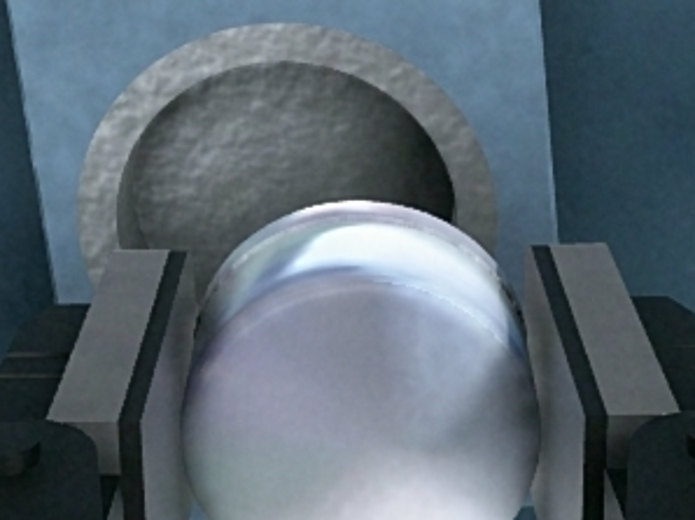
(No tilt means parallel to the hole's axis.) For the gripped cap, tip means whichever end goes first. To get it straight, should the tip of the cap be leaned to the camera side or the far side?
Lean it 2° to the far side.
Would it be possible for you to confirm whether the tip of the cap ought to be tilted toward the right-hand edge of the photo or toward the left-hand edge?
It ought to be tilted toward the right-hand edge.
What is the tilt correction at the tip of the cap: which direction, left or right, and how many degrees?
Right, 2°
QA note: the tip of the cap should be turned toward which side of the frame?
Right
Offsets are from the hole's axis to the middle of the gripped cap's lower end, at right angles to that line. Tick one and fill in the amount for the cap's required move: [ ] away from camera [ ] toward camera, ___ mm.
Toward camera, 3.0 mm
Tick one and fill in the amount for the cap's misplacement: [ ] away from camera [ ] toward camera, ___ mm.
Away from camera, 3.0 mm
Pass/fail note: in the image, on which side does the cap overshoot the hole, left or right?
Right
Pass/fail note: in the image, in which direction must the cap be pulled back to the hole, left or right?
Left
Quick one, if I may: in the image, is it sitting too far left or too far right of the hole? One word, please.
right
